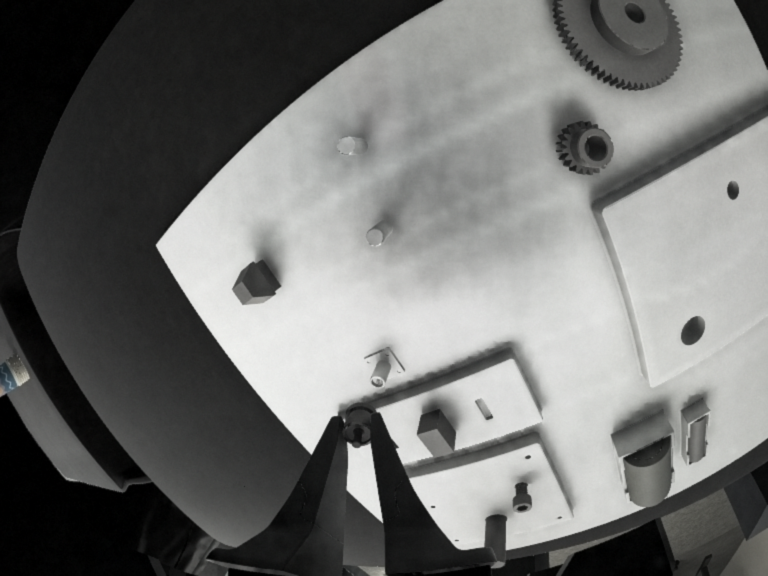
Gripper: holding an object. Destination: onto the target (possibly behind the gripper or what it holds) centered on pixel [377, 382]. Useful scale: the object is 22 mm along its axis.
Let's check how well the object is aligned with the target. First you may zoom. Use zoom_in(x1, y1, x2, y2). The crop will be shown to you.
zoom_in(300, 350, 420, 470)
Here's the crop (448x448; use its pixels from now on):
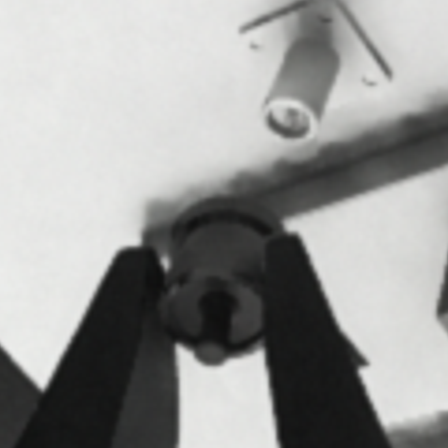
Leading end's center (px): (230, 243)
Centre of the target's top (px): (288, 121)
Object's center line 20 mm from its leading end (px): (213, 343)
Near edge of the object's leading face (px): (248, 196)
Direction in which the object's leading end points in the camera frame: [0.04, -0.22, 0.97]
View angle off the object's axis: 35°
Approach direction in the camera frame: [0.23, -0.37, 0.90]
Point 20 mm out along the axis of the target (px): (249, 216)
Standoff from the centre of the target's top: 25.6 mm
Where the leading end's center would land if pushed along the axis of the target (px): (282, 119)
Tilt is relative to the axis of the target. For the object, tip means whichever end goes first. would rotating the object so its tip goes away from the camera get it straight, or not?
no
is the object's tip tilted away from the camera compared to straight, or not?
yes
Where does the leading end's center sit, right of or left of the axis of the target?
Left
